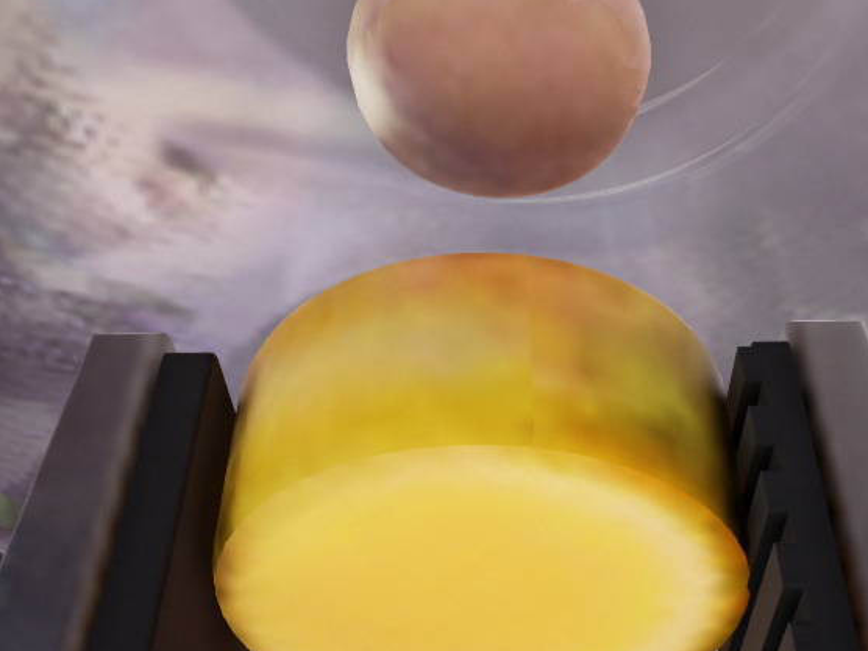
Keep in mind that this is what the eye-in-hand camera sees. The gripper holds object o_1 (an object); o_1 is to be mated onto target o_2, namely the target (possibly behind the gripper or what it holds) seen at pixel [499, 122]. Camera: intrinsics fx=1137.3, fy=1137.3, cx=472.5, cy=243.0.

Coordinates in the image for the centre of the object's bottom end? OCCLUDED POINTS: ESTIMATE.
(481, 415)
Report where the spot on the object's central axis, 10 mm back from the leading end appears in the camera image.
(476, 544)
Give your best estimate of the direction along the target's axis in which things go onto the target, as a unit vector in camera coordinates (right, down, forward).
[0.04, -0.75, 0.66]
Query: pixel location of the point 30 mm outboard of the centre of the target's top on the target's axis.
(485, 467)
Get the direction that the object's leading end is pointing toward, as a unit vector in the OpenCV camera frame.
[0.03, -0.68, 0.74]
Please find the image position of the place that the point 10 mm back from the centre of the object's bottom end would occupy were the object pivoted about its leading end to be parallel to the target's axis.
(475, 553)
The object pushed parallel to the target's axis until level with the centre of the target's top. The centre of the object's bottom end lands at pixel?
(491, 175)
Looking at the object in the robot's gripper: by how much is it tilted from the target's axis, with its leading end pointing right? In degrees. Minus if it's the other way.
0
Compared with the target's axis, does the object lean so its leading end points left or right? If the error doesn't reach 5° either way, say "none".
none
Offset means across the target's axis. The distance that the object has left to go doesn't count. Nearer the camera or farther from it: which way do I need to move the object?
Nearer the camera.
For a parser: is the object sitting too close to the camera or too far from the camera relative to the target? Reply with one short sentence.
It is too far from the camera.
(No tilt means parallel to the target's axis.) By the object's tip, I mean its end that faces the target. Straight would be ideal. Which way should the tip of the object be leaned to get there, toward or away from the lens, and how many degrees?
Toward the lens, 6°
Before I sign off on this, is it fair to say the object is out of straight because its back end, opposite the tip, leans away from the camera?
No
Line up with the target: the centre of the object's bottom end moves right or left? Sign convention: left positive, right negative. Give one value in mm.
-0.4
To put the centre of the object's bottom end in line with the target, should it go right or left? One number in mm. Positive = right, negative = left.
0.4
